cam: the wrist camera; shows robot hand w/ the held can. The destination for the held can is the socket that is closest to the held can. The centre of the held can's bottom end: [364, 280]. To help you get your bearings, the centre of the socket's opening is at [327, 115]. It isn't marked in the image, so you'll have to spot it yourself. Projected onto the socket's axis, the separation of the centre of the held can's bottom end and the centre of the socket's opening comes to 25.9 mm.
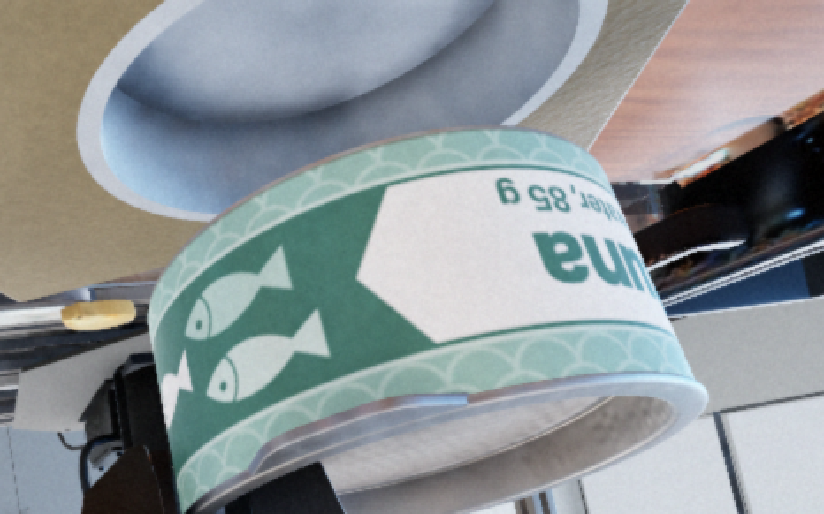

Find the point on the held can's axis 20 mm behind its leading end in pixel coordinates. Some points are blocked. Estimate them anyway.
[402, 406]
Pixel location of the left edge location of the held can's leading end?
[160, 344]
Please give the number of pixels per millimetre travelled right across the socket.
6.9
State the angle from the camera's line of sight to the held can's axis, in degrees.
63
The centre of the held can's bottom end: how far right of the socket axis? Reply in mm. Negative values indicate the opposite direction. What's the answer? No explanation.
0
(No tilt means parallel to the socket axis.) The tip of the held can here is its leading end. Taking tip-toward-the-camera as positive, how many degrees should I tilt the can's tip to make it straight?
12 degrees
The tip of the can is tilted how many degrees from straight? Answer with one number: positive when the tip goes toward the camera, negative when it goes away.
-12°
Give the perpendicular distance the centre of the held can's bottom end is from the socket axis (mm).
0
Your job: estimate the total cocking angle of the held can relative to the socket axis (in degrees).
13
